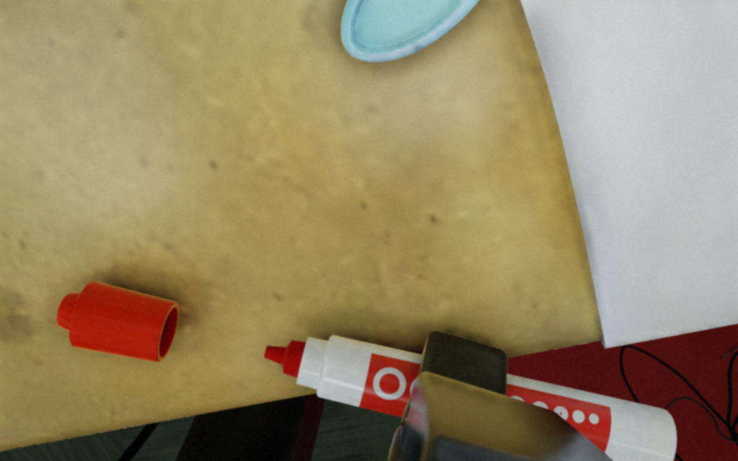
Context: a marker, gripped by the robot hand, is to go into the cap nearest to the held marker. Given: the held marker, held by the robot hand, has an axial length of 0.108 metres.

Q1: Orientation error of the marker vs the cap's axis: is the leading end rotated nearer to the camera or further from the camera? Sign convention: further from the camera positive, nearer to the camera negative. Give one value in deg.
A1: 0

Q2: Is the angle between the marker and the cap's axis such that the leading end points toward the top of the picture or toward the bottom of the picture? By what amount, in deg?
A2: 1° up

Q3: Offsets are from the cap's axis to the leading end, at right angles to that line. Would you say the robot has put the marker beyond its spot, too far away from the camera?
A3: No

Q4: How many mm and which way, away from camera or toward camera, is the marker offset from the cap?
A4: 2.1 mm toward the camera.

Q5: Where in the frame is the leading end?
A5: [265, 351]

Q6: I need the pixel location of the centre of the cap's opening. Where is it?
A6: [168, 332]

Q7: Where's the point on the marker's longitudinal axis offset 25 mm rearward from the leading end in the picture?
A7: [357, 373]

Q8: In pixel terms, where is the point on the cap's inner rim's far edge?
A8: [174, 333]

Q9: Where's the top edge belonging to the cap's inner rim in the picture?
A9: [175, 307]

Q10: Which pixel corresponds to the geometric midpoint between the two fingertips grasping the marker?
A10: [455, 379]

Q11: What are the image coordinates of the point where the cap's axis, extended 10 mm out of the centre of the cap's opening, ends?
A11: [205, 340]

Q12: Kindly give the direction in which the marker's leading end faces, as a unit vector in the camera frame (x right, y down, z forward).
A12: [-0.97, -0.23, -0.01]

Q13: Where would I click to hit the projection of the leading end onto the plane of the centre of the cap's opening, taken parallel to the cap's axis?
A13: [167, 330]

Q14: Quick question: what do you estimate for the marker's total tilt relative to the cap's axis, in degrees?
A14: 1

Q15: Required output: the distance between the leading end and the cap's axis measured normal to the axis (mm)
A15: 2.1
